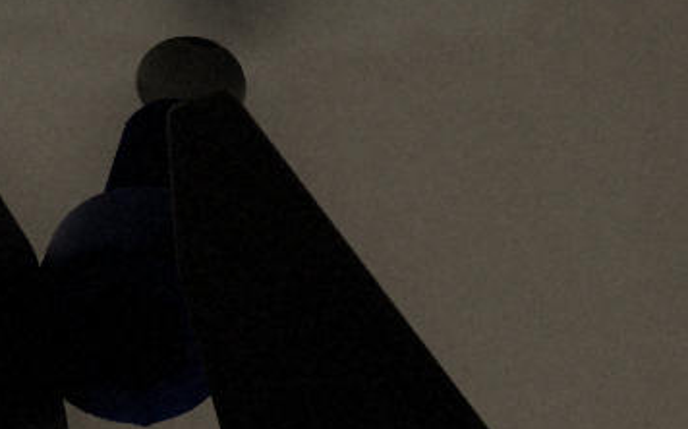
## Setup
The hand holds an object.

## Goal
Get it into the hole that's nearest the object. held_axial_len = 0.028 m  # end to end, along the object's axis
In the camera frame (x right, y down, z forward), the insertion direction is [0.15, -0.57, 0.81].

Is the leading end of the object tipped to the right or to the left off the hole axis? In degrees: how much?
0 deg

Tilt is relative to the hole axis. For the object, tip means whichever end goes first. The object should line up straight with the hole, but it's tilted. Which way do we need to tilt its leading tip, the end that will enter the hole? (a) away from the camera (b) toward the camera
b

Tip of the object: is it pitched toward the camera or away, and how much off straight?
Away, 10°
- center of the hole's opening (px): (191, 85)
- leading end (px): (173, 143)
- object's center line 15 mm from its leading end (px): (152, 234)
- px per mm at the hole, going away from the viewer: 10.2
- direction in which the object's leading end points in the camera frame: [0.10, -0.43, 0.90]

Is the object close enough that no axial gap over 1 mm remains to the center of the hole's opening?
no
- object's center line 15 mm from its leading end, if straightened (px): (143, 265)
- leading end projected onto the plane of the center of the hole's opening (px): (188, 83)
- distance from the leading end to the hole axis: 0 mm
